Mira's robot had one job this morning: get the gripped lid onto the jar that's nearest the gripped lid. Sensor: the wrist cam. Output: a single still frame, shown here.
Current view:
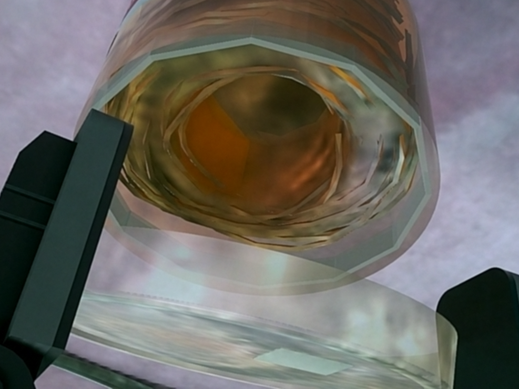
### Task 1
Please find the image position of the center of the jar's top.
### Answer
(256, 184)
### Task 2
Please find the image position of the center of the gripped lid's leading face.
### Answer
(241, 303)
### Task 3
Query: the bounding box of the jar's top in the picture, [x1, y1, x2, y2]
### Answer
[83, 42, 428, 286]
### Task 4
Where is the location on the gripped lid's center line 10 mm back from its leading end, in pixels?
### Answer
(230, 352)
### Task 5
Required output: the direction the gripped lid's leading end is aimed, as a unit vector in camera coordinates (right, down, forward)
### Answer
[0.19, -0.88, 0.44]
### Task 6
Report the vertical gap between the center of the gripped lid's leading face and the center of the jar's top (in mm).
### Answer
27 mm
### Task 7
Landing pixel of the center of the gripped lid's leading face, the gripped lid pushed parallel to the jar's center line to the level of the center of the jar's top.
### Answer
(255, 206)
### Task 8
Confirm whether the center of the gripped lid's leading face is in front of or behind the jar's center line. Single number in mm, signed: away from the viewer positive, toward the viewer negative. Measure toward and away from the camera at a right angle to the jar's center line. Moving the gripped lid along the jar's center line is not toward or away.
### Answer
7
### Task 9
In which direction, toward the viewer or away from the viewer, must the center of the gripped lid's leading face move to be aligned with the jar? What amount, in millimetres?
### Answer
Toward, 7 mm
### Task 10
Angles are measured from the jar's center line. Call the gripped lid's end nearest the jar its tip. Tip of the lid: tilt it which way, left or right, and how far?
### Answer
5° to the left
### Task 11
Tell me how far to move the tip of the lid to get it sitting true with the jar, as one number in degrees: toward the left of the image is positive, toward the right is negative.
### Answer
5°
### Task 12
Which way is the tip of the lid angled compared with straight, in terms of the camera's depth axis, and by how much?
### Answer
Toward the camera, 23°
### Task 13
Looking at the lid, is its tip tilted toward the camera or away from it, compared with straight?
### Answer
toward
